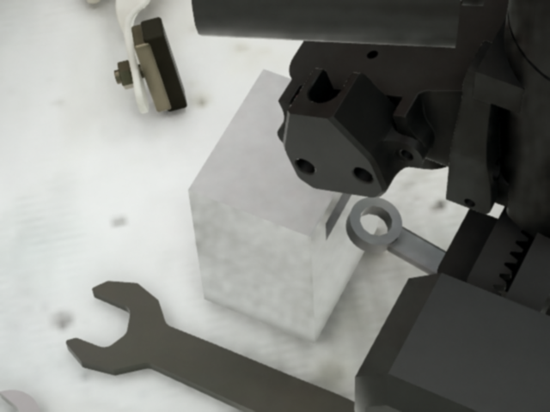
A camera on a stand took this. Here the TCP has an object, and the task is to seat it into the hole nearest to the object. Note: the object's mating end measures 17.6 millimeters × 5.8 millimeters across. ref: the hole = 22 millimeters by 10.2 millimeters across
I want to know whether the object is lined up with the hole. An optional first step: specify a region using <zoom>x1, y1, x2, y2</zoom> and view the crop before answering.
<zoom>310, 120, 480, 290</zoom>
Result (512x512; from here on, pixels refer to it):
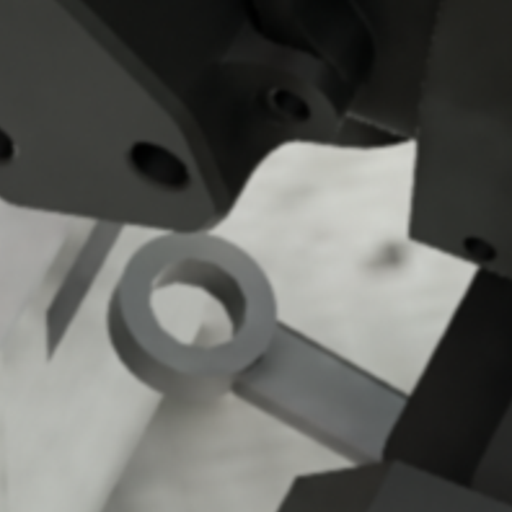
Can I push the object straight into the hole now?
Not yet. Swing the object's rear end 8 deg toward the top of the picture and 12 deg to the near side, pivoting on its leading end. Then guide it straight in.
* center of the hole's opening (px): [90, 260]
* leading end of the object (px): [121, 275]
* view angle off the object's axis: 88 deg
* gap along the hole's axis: 3.9 mm
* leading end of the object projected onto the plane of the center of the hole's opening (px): [88, 262]
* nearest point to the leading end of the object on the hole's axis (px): [122, 273]
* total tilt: 15 deg
